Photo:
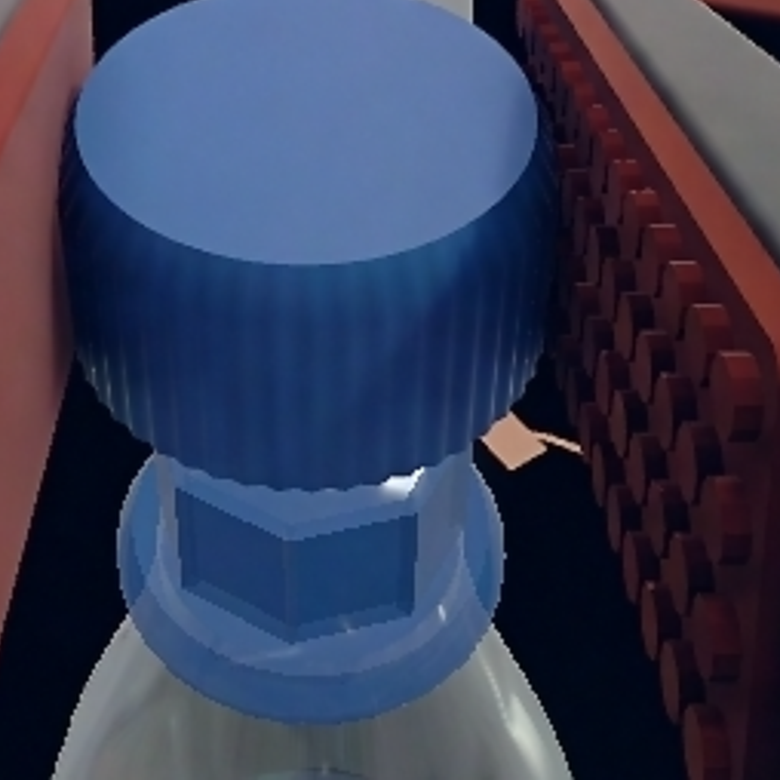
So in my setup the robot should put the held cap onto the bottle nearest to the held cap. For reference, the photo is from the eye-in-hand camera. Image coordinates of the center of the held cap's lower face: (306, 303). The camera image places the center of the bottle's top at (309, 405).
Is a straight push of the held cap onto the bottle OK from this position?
Not yet. Move the held cap 9.1 mm away from the camera. Then push it straight on.

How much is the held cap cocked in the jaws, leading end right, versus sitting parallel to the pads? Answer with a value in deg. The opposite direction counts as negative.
+1

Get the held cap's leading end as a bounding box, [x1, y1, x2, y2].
[72, 154, 545, 491]

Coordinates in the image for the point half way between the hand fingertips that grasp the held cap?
(303, 120)

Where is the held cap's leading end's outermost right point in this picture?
(544, 303)

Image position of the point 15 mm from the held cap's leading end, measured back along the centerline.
(304, 119)

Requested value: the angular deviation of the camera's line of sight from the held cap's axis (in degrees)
46 deg

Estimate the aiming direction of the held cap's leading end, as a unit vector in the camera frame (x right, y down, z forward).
[0.04, 0.82, 0.58]

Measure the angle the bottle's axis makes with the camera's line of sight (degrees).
41 deg

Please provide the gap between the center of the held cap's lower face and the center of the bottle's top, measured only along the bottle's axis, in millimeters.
20.2 mm

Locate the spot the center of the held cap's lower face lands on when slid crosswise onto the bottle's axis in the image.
(309, 208)
